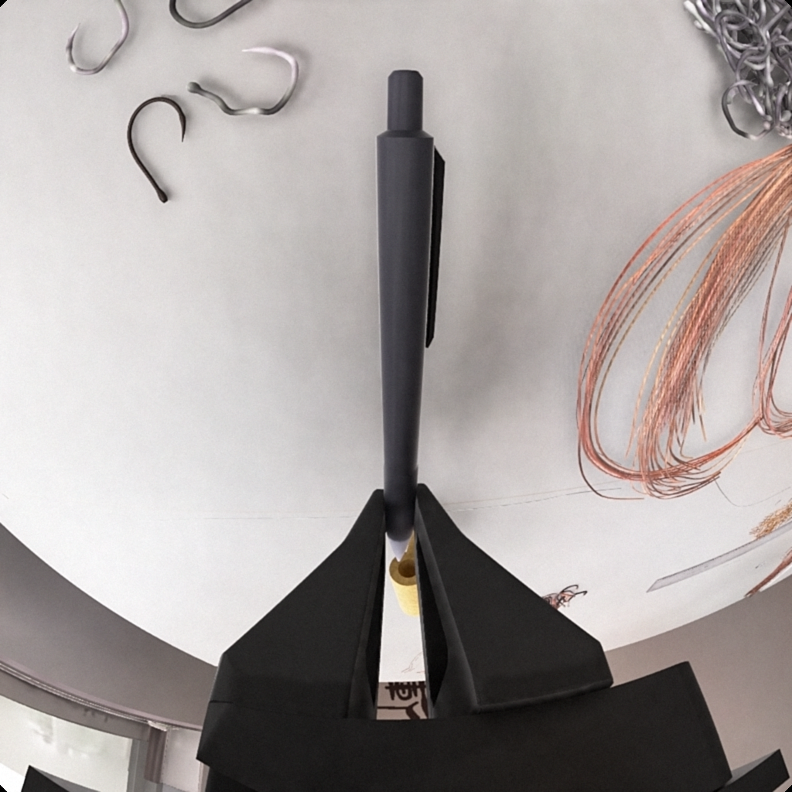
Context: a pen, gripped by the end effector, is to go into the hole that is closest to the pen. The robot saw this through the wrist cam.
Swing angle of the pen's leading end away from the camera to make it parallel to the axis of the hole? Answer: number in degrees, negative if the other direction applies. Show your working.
If it were straight, the pen would be seen about 26° from end-on
It's seen about 24° from end-on
Its tail end leans 26 - 24 = 2° toward the camera, so its leading end points away from the camera
=> -2
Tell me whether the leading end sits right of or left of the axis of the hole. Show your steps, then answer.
Leading end at (398, 560), hole at (408, 568)
Gap along the axis ≈ 8.9 mm
Pushed straight in, it lands at (401, 569)
Its miss has a component of 7.4 px left
Scale that way ≈ 2.55 px/mm
Offset = 7.4 / 2.55 = 2.9 mm
=> left
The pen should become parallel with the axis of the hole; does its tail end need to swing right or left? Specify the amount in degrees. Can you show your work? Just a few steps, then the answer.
Leading end at (398, 560)
50 mm back along its center line: (401, 486)
If it were straight, that would be at (379, 482)
The difference has a component of 20.4 px right
At about 3.71 px/mm, that's 20.4 / 3.71 = 5.5 mm
Its tail end leans asin(5.5 / 50) = 6° that way, so its leading end points left
=> left, 6 deg
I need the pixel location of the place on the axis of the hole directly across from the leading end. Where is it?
(406, 559)
